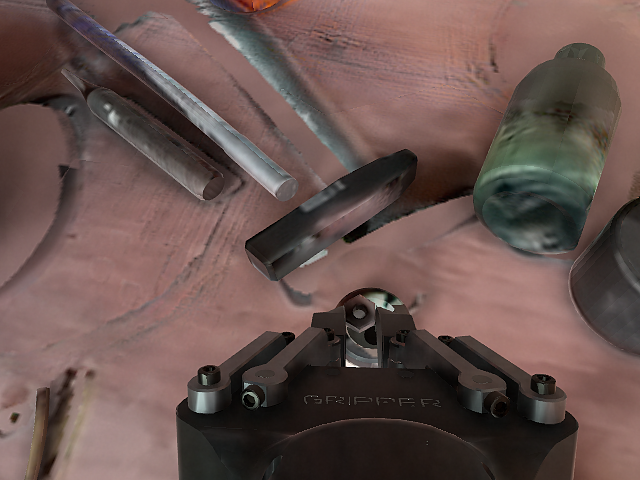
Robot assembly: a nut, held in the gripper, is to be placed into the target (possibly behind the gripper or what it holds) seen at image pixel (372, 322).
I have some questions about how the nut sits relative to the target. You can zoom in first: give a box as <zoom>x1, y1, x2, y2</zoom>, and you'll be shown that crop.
<zoom>330, 250, 460, 380</zoom>
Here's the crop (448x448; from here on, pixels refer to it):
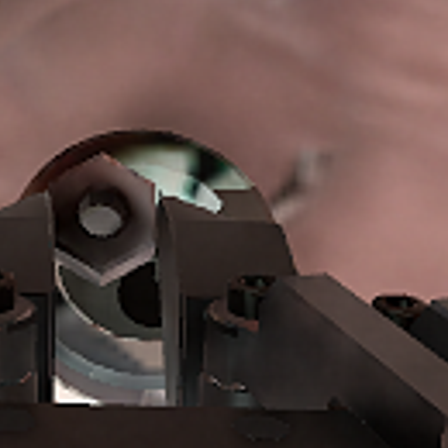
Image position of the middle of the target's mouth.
(145, 250)
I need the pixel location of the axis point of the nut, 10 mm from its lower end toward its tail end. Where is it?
(102, 211)
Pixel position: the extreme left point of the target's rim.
(52, 238)
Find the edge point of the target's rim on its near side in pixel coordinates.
(135, 339)
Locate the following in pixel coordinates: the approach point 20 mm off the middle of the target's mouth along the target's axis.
(153, 191)
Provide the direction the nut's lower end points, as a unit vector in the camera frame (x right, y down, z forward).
[0.04, 0.36, 0.93]
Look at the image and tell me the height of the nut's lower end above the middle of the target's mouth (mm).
6.4 mm
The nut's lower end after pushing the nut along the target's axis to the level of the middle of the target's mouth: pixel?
(98, 246)
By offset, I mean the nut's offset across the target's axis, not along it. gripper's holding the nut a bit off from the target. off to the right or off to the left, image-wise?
to the left
